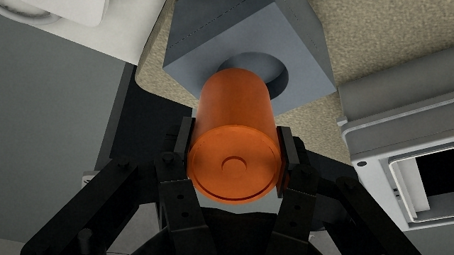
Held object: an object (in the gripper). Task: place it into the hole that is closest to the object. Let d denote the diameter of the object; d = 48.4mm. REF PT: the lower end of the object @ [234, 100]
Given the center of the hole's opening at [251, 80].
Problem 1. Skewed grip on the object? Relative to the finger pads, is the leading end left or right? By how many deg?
0 deg
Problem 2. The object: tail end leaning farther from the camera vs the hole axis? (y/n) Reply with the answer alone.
No
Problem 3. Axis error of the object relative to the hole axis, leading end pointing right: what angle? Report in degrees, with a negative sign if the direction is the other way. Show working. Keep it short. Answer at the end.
Leading end at [234, 100]
50 mm back along its center line: [234, 136]
If it were straight, that would be at [233, 161]
The difference has a component of 1.4 px right
At about 1.68 px/mm, that's 1.4 / 1.68 = 0.8 mm
Its tail end leans asin(0.8 / 50) = 1° that way, so its leading end points left
Final answer: -1
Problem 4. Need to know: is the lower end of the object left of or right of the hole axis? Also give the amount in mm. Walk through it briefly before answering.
Leading end at [234, 100], hole at [251, 80]
Gap along the axis ≈ 16.8 mm
Pushed straight in, it lands at [235, 83]
Its miss has a component of 16.6 px left
Scale that way ≈ 1.38 px/mm
Offset = 16.6 / 1.38 = 12.0 mm
Final answer: 12.0 mm left
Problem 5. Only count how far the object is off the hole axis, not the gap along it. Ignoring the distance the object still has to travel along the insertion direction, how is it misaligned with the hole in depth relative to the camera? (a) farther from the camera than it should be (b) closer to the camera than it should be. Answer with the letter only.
a
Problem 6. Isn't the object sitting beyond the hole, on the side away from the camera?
Yes
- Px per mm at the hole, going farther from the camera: 1.0
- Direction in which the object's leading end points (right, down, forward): [0.02, -0.49, 0.87]
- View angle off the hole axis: 45 deg
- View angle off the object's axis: 25 deg
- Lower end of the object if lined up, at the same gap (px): [252, 97]
